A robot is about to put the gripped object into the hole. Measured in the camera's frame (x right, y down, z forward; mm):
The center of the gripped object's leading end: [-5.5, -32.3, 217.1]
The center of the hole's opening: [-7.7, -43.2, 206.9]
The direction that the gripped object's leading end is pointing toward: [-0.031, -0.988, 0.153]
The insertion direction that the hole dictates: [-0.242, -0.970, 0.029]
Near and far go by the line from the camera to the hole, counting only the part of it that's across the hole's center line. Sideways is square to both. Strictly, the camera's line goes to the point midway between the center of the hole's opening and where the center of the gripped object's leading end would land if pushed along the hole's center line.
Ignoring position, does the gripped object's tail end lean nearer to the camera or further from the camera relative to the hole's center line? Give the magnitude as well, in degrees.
8° nearer
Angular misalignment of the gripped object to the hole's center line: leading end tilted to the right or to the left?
right
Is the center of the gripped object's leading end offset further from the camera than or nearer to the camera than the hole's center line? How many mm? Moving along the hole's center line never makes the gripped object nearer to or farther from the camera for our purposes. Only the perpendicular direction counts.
10.6 mm further
